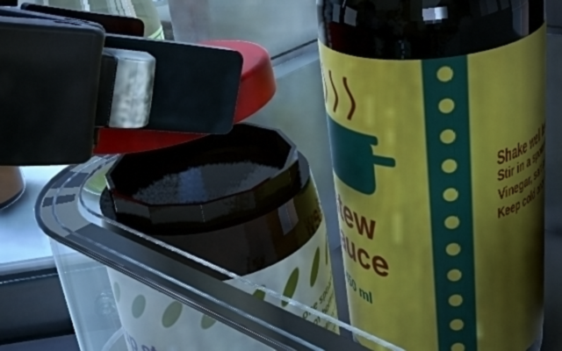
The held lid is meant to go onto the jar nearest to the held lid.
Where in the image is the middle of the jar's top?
(200, 159)

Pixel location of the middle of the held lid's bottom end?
(168, 109)

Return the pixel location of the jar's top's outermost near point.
(210, 203)

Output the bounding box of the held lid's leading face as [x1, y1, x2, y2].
[59, 71, 277, 155]

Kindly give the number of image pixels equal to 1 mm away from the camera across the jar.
1.4

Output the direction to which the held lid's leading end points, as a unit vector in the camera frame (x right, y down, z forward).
[0.20, 0.90, 0.39]

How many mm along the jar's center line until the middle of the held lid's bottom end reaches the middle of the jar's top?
17 mm

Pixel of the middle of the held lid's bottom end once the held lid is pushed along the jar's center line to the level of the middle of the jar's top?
(179, 161)

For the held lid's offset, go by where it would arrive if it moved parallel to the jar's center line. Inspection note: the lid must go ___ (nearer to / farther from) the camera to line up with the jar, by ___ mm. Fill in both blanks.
Nearer to, 2 mm

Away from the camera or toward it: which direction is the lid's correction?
Toward the camera.

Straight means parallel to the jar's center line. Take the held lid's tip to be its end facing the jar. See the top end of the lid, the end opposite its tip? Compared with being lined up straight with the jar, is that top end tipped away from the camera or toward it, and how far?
Away from the camera, 4 degrees.

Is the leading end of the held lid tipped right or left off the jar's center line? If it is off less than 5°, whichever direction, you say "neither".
neither
